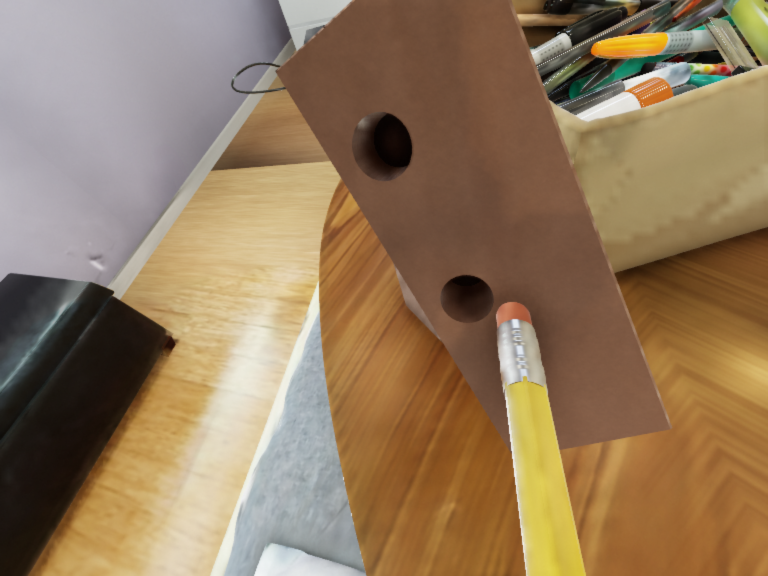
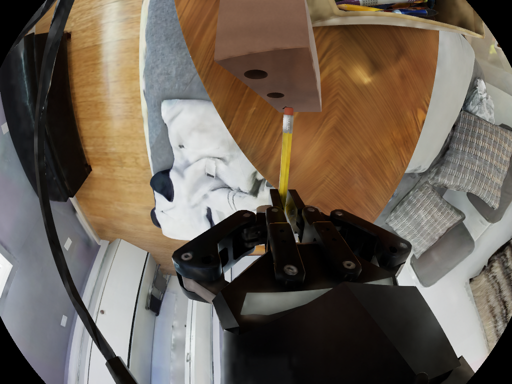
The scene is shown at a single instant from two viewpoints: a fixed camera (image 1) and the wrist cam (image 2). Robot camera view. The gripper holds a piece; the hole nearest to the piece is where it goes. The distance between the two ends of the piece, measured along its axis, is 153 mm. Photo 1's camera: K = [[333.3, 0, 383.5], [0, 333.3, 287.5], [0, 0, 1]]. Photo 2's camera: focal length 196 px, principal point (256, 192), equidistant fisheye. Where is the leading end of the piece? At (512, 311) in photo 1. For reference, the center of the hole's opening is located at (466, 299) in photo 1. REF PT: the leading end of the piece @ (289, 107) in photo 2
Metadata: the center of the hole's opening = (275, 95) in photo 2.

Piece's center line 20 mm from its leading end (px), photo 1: (525, 398)
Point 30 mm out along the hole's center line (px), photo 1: (469, 387)
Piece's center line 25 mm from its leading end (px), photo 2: (286, 140)
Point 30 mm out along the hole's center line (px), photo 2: (275, 135)
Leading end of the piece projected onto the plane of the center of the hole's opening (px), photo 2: (288, 95)
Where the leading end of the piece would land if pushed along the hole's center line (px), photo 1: (507, 291)
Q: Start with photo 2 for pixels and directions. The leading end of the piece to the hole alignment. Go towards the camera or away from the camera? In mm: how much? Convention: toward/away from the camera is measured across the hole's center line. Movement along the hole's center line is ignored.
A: 0.2 mm away
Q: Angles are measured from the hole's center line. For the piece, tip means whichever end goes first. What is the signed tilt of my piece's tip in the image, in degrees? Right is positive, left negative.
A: 3°
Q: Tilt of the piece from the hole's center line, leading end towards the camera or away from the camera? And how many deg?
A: 17° towards
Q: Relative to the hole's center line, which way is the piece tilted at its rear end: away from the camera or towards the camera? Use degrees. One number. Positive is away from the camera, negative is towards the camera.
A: 17
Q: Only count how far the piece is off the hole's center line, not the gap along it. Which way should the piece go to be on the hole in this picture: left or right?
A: left
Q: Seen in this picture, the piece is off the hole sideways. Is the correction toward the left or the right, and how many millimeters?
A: Toward the left, 9.5 mm
